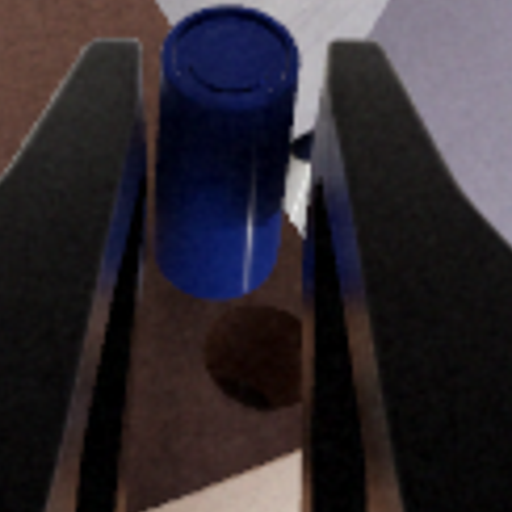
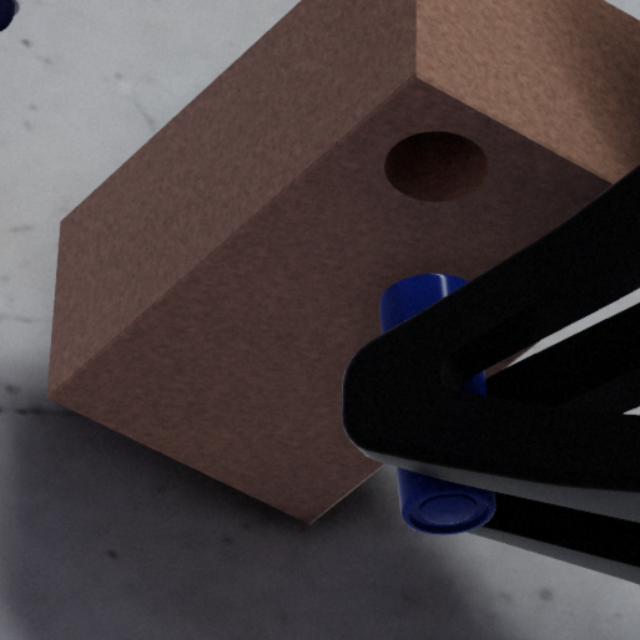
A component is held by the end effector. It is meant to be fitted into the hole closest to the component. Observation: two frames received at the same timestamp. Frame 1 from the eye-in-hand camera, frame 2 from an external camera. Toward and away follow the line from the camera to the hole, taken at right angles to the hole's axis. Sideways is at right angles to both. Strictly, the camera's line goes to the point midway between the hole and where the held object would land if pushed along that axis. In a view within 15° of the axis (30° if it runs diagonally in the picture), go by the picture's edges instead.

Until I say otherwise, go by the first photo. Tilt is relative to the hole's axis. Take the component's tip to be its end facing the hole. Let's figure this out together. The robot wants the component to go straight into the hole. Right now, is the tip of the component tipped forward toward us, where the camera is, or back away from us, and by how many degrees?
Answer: Back away from us, 4.6 degrees.

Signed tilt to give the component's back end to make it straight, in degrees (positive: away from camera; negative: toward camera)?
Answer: +4.6°

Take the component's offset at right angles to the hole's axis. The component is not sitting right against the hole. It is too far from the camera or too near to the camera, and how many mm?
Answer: Too far from the camera, by 1.2 mm.

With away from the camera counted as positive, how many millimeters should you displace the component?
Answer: -1.2 mm

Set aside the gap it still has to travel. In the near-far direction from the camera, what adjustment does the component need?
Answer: Move it nearer the camera.

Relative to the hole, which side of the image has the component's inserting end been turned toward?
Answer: Right

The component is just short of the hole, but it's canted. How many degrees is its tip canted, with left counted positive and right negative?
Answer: -9.1°

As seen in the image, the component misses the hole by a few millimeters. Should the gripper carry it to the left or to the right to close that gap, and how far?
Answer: To the right, 10.5 mm

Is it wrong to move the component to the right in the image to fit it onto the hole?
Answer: No

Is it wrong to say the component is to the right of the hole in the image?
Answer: Yes
